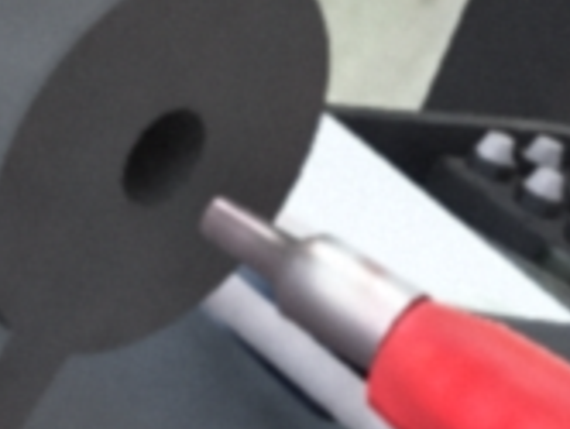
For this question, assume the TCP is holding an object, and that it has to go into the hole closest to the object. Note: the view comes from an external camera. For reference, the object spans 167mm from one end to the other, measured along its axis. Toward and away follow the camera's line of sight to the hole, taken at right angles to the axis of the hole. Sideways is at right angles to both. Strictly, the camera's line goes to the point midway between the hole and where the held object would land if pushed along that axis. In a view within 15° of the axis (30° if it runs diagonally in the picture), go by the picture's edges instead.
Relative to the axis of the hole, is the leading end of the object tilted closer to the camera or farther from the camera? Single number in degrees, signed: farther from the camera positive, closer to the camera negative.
-10.4

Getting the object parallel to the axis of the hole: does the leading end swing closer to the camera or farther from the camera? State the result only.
Farther

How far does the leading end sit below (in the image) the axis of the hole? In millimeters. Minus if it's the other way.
1.3

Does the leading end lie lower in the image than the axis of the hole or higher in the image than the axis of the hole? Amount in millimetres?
1.3 mm lower

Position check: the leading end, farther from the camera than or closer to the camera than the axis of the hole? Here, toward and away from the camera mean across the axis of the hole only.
Farther

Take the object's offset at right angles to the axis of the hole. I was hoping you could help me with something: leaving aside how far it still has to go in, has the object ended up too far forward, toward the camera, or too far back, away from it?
back
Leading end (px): (212, 215)
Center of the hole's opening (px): (164, 157)
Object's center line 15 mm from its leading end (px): (385, 320)
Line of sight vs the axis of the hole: 54.1°
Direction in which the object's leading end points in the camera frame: [-0.80, -0.48, 0.36]
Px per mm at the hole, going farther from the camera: 8.5
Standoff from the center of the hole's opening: 3.5 mm
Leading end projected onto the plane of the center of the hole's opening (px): (178, 191)
